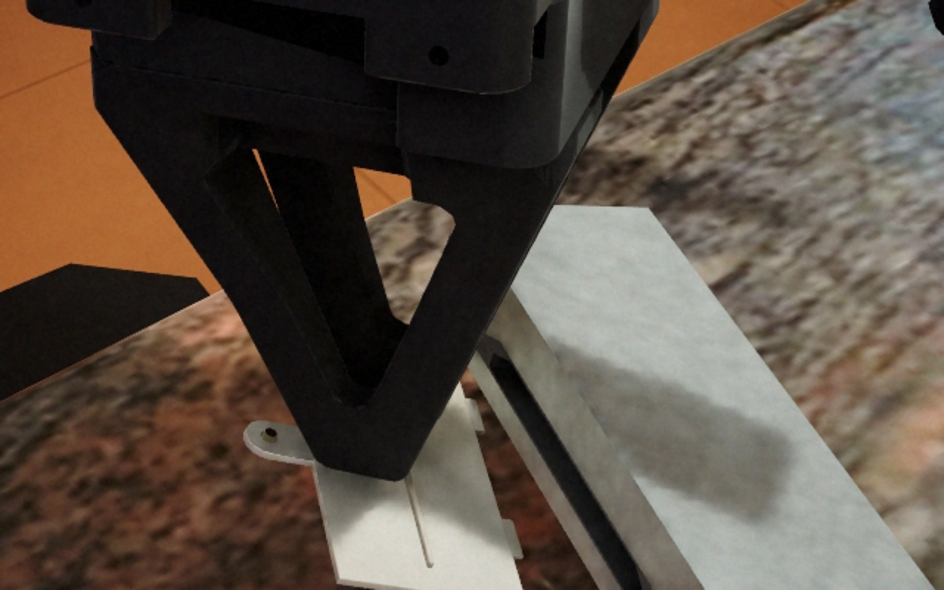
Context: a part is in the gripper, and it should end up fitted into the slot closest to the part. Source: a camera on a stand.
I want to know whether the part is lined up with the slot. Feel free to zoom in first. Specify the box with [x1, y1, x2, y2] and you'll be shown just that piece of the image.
[160, 10, 740, 590]
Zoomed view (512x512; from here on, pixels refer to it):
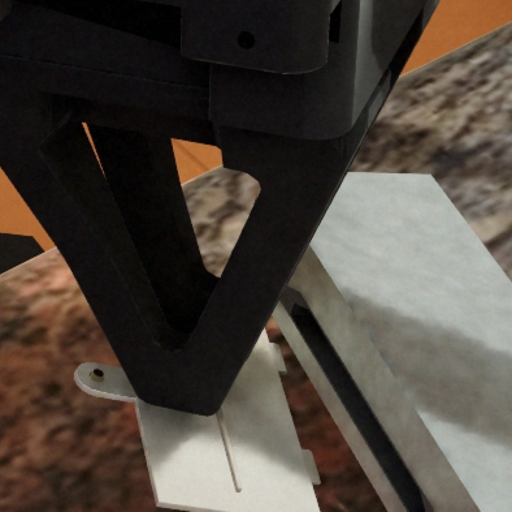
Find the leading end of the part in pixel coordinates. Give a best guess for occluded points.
(298,411)
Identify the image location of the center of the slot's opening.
(357,406)
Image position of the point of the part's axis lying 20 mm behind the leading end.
(199,395)
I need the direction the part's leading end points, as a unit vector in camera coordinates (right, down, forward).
[0.90, 0.18, 0.40]
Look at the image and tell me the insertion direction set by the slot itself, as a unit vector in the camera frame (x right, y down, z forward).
[0.89, 0.01, 0.46]
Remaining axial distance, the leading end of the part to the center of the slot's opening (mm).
3.3 mm
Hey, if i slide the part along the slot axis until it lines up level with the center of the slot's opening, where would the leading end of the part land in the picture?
(314,411)
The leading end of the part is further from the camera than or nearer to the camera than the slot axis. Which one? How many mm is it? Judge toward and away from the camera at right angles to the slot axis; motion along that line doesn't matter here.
16.1 mm further
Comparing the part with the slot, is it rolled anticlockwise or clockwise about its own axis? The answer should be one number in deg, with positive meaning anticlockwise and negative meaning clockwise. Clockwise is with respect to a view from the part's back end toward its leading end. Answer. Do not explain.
-4
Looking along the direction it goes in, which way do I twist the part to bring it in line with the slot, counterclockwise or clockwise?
Twist it 4° counterclockwise.
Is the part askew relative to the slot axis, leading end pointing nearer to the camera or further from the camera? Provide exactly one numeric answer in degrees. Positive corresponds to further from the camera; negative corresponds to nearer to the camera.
-2
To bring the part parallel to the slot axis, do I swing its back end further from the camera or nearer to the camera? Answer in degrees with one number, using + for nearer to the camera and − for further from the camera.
+2
